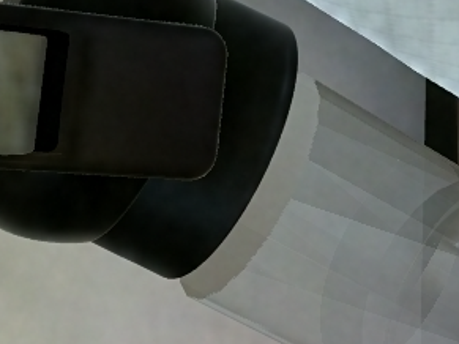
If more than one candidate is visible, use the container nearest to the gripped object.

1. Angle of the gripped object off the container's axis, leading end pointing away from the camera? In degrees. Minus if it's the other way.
1
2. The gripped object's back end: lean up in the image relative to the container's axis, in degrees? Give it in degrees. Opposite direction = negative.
-3
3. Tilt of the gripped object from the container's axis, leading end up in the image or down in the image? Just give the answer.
Up
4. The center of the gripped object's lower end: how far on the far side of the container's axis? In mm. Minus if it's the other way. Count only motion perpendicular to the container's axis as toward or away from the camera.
4.9
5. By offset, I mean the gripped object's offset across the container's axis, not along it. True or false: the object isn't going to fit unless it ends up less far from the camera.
True
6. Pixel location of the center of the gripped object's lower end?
[223, 146]
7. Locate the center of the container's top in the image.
[245, 181]
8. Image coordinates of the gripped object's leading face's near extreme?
[268, 169]
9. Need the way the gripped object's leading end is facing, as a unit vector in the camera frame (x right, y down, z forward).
[0.84, 0.45, 0.31]
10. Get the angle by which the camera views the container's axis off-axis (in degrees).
70
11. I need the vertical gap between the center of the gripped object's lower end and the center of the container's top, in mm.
4.9
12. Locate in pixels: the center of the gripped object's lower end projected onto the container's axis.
[221, 168]
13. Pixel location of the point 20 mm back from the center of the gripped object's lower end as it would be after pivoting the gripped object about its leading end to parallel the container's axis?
[123, 91]
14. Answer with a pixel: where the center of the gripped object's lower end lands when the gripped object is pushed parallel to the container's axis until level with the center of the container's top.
[246, 159]
